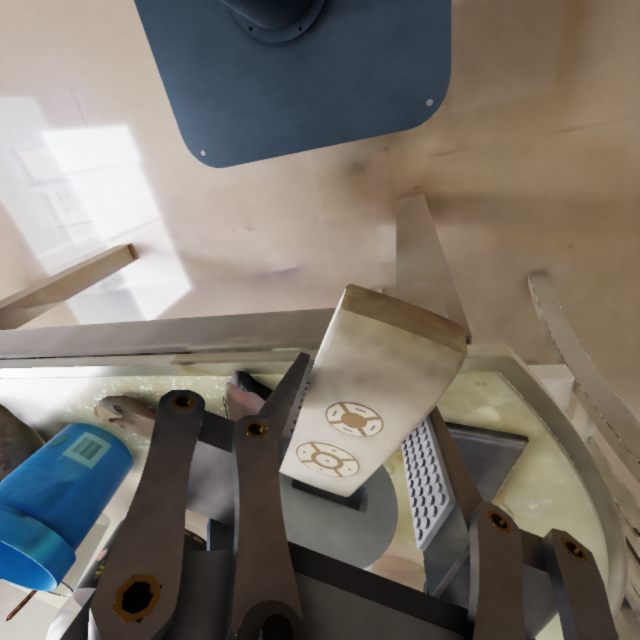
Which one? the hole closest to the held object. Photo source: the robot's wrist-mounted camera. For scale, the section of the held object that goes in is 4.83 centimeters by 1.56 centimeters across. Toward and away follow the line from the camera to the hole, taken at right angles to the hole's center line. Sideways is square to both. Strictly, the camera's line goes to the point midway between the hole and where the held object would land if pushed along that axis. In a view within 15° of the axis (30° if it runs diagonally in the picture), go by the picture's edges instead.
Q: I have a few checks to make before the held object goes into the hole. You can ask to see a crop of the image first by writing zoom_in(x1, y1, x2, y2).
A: zoom_in(100, 210, 490, 600)
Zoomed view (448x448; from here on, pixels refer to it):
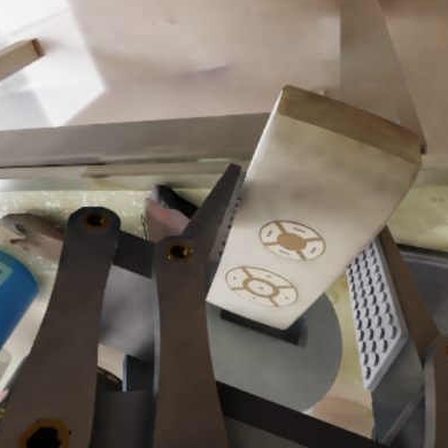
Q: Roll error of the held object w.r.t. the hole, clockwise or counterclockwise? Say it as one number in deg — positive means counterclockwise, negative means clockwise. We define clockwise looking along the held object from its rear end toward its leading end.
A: -0.9
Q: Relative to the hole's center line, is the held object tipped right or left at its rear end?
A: right
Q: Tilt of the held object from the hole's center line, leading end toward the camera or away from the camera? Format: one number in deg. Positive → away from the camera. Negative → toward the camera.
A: 6.3
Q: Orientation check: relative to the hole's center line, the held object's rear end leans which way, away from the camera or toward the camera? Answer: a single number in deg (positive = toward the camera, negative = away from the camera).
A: 6.3
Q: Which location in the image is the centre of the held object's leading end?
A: (244, 304)
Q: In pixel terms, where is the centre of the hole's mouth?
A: (265, 318)
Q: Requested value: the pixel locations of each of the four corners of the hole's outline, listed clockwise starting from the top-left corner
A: (226, 291), (308, 319), (306, 348), (218, 318)
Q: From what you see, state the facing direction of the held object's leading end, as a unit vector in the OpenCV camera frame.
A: [-0.26, 0.71, 0.65]
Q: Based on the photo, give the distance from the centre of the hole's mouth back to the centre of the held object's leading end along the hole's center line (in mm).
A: 10.0
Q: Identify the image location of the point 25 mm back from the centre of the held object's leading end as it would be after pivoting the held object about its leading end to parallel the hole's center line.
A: (257, 277)
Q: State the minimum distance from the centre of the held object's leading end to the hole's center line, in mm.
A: 14.0
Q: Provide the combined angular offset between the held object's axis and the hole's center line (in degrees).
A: 7.1
